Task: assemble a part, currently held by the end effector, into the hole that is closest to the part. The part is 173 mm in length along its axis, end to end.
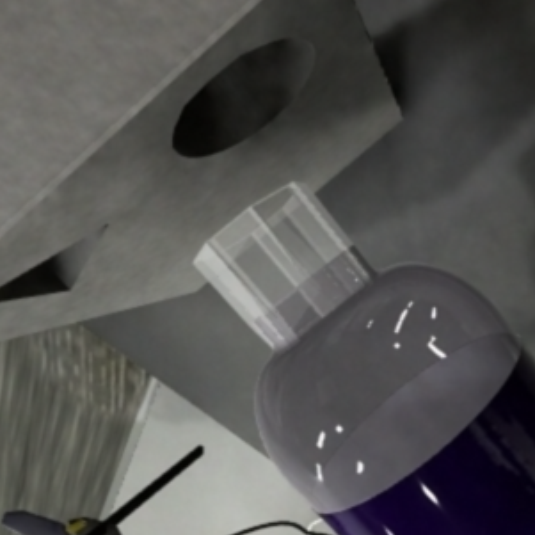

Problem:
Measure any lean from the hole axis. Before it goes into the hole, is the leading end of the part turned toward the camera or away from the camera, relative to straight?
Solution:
toward

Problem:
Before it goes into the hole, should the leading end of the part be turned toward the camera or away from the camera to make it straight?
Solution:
away

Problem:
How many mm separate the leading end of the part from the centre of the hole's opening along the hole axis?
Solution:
13.5 mm

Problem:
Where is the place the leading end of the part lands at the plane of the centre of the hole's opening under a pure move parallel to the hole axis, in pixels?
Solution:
(188, 148)

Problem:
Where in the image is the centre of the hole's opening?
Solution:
(246, 101)

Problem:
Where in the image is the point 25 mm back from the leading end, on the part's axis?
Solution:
(353, 344)

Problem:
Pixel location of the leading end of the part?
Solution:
(250, 221)
